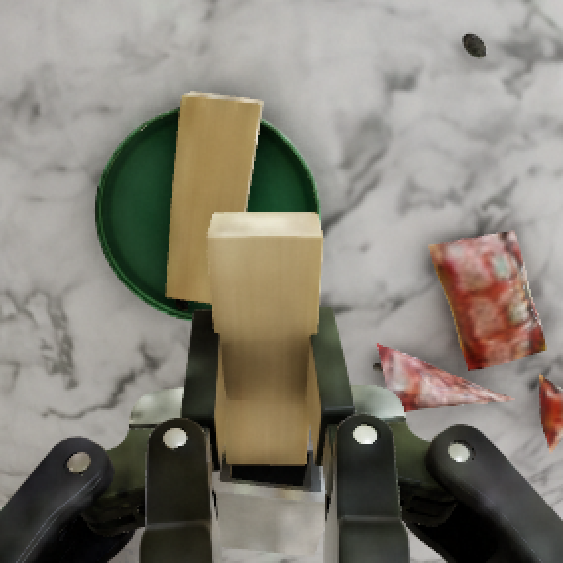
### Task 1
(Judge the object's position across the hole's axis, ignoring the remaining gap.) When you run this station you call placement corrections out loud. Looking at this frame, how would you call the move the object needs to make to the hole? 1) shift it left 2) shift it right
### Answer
2
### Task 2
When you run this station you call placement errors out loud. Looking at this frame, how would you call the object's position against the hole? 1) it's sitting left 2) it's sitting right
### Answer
1
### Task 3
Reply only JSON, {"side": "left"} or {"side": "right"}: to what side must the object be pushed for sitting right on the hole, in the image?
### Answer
{"side": "right"}
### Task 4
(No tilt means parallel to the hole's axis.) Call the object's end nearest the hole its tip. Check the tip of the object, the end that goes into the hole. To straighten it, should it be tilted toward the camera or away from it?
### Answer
Toward the camera
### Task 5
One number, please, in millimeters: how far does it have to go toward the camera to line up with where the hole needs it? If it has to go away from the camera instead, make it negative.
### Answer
+2.9 mm
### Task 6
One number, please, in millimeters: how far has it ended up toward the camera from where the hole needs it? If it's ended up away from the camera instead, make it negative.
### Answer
-2.9 mm
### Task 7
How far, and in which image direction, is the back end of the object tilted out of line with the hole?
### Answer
6° to the left
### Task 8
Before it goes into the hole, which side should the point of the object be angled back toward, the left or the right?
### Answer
It should be angled back toward the left.
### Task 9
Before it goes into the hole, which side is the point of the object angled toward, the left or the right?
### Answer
It's angled toward the right.
